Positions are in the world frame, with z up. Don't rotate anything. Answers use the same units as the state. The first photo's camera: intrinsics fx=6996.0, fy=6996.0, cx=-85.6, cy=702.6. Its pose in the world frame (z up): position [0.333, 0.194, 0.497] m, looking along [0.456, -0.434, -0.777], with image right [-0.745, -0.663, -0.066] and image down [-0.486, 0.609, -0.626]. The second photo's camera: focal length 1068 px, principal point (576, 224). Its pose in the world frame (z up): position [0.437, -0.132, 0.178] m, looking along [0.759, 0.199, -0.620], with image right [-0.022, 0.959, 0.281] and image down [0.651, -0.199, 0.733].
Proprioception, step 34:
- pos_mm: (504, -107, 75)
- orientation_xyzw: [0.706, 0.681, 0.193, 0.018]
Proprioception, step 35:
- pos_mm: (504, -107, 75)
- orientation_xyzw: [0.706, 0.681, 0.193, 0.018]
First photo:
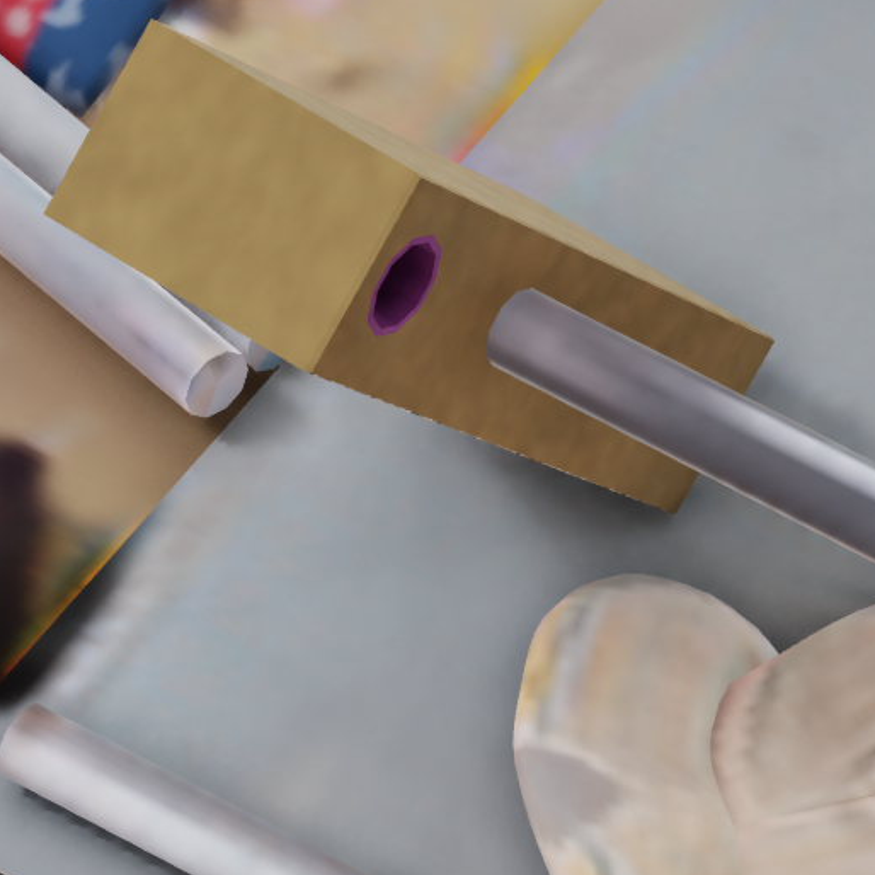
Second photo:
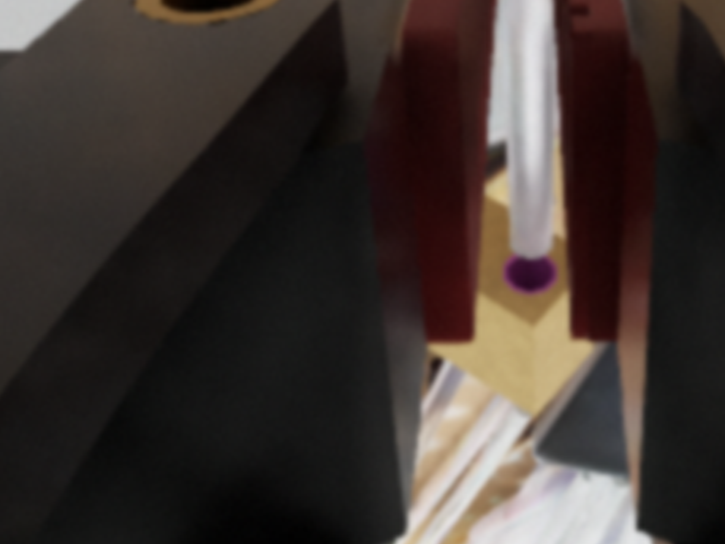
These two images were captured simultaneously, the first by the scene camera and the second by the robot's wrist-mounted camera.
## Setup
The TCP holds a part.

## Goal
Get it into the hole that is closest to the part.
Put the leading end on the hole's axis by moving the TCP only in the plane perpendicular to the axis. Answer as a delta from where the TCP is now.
(0, 0, -2)
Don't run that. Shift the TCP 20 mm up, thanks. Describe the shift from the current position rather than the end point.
(0, 0, 20)
